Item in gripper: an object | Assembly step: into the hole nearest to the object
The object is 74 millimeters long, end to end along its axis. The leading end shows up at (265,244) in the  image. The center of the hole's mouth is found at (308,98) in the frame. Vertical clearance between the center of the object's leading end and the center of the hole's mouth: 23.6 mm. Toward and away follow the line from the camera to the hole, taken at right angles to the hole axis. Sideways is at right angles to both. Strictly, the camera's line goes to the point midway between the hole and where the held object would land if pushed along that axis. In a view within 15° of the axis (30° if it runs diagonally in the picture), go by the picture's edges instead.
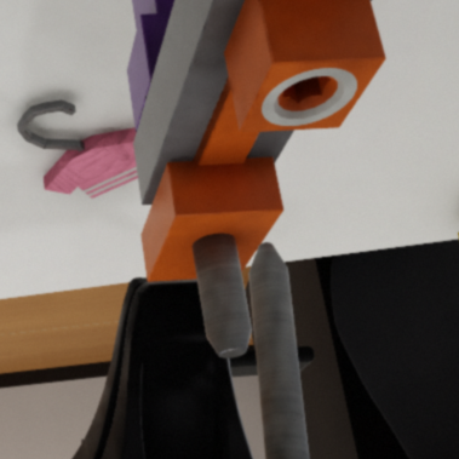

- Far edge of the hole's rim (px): (310,115)
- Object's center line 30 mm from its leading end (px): (283,421)
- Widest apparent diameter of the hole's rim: 67 px
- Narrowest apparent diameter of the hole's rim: 34 px
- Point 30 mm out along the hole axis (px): (346,262)
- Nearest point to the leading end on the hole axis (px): (337,225)
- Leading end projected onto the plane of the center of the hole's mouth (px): (241,120)

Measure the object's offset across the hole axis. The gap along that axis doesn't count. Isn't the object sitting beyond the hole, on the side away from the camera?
Yes

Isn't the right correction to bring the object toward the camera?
Yes

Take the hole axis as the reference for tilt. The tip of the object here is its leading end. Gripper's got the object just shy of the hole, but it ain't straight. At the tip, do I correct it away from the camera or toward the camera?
Toward

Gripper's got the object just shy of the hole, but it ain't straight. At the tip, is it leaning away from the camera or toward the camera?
Away

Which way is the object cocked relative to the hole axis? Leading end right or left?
Right
